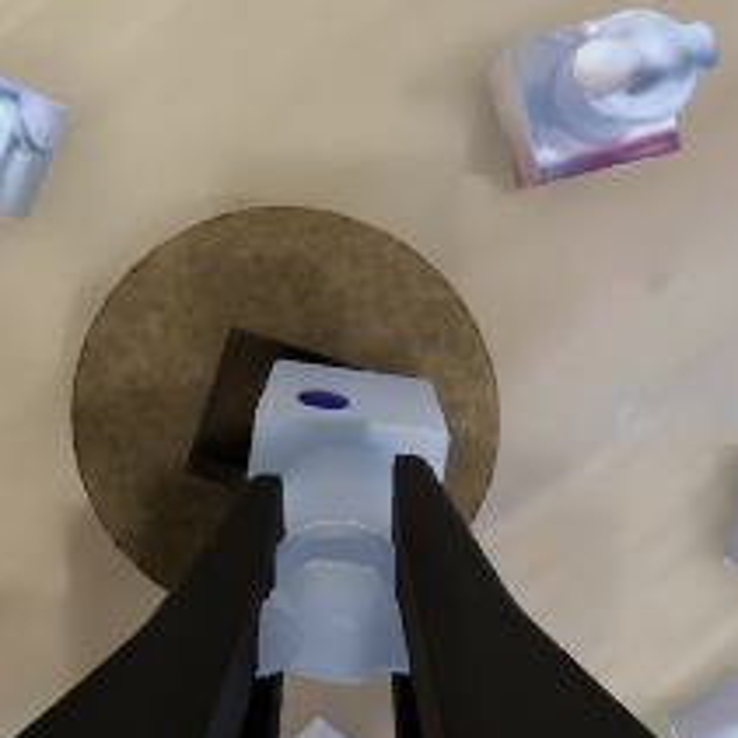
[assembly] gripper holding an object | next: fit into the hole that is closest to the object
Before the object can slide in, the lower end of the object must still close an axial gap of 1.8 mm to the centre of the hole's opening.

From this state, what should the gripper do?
Tilt the object's tail end 4.2° toward the top of the picture, pivoting on its leading end. Twist it 10.5° clockwise, as seen from its tail end. Move the object 9.4 mm to the left and 2.7 mm toward the top of the picture. Then push it straight in.
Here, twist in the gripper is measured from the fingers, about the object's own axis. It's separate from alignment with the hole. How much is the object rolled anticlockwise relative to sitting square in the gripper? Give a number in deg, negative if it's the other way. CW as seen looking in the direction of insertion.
-8.2
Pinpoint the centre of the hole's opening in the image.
(282, 424)
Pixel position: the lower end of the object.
(342, 444)
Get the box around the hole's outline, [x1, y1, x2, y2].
[183, 324, 383, 522]
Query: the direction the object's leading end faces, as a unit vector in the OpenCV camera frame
[0.02, -0.05, 1.00]
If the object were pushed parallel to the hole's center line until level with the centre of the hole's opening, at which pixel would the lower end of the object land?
(343, 442)
